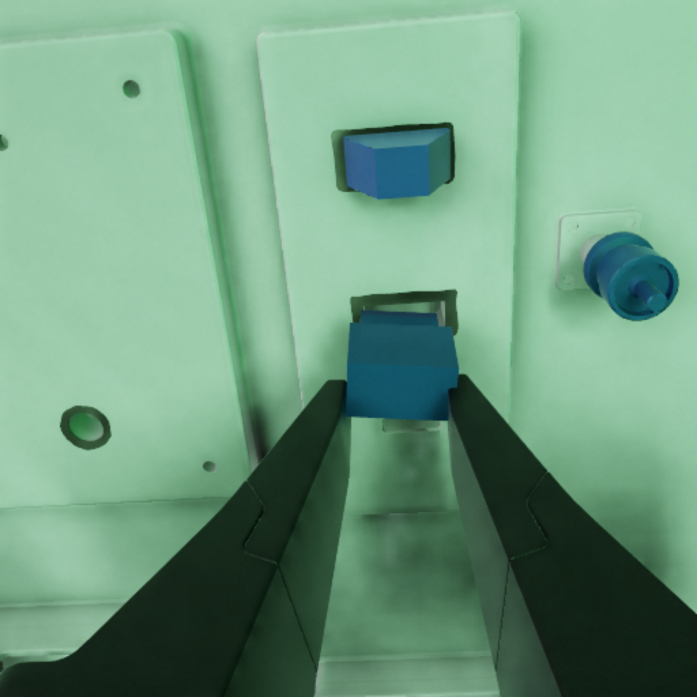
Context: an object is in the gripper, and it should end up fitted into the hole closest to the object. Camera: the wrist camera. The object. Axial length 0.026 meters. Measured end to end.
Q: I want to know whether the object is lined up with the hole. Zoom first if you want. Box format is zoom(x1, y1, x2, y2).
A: zoom(300, 260, 490, 450)
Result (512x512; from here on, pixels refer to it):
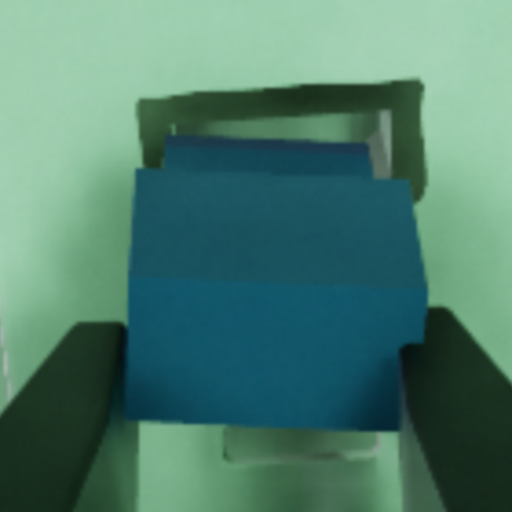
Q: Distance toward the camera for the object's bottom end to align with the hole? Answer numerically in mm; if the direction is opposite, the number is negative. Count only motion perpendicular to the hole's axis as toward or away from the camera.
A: 0
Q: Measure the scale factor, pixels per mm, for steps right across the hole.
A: 11.9
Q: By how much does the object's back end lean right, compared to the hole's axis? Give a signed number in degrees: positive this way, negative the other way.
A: -1.5
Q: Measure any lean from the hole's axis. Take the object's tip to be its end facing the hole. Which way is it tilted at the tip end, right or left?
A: right
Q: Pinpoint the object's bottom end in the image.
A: [264, 181]
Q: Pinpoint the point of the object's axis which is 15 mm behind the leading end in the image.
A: [268, 273]
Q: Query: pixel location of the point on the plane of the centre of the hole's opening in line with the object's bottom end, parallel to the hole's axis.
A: [262, 169]
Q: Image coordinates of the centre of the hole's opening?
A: [283, 171]
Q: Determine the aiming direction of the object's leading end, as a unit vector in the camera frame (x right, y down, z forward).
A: [0.04, -0.50, 0.87]
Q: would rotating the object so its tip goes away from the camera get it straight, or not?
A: yes
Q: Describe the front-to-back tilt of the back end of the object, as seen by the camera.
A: Leaning away from the camera
